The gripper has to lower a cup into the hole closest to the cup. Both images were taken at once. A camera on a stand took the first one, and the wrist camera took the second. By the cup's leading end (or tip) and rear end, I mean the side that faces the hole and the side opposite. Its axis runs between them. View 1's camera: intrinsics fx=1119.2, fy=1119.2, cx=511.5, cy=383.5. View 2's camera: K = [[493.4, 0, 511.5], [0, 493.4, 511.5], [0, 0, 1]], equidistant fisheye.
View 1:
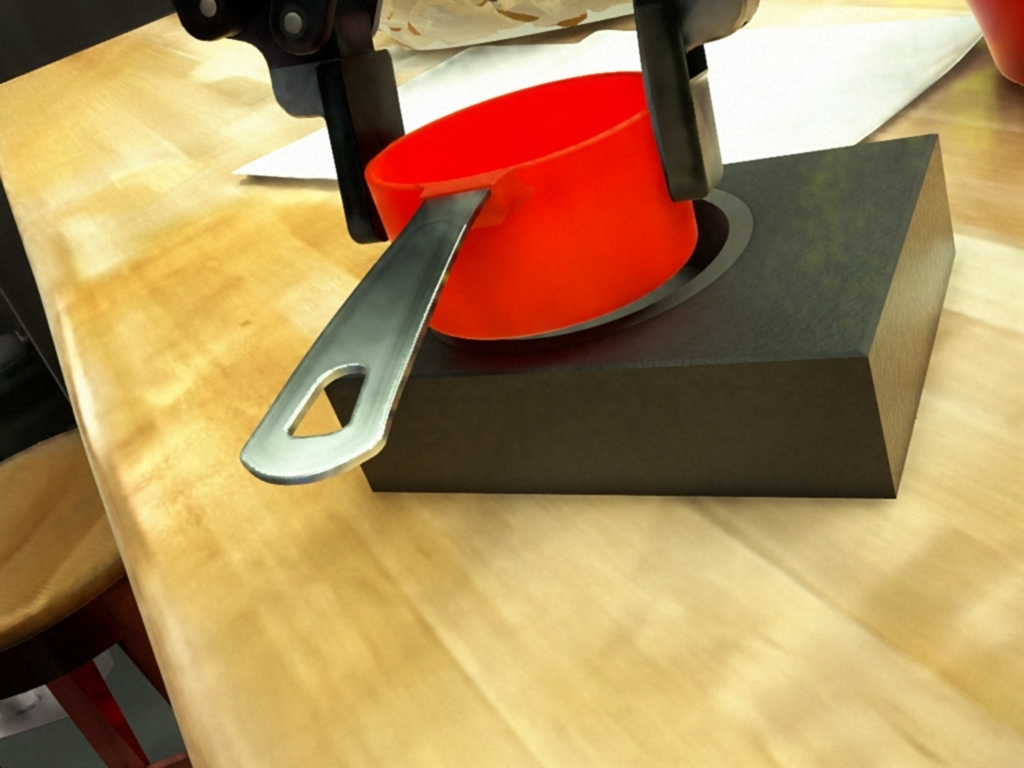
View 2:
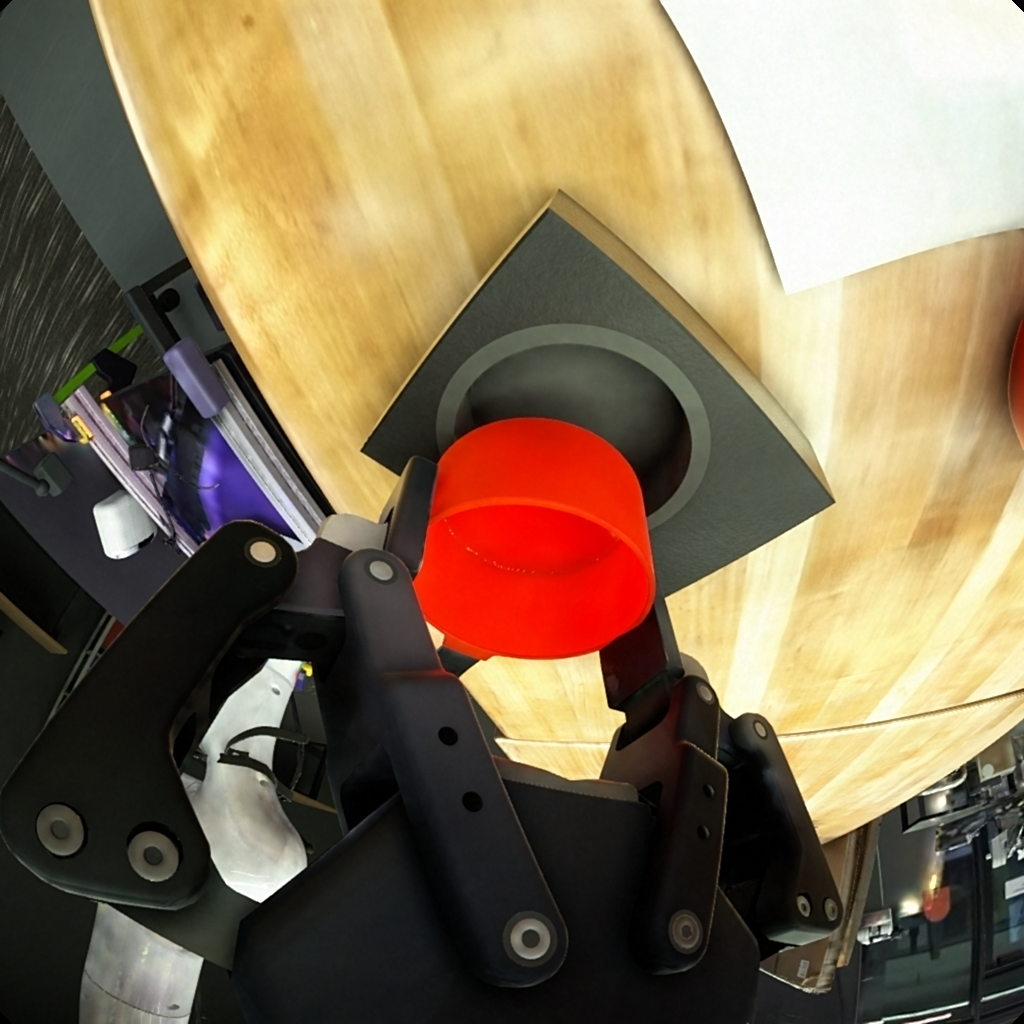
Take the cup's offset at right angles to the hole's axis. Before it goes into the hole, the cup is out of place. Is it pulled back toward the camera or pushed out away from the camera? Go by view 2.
Pushed out
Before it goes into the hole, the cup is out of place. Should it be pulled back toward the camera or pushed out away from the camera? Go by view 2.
Pulled back
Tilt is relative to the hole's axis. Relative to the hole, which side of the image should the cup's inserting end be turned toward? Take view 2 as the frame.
Right
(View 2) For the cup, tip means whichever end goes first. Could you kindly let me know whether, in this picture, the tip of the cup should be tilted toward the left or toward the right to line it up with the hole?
The tip should be tilted toward the right.
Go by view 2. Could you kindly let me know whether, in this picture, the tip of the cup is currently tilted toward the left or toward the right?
The tip is tilted toward the left.
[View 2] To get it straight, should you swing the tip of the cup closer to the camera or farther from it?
closer
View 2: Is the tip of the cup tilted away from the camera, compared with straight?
Yes
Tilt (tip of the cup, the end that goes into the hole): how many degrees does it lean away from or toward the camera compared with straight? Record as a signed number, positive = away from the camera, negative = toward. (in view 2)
2°
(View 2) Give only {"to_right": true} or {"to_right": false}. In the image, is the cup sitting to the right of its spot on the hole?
{"to_right": false}
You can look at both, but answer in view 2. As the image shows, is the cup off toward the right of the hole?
No
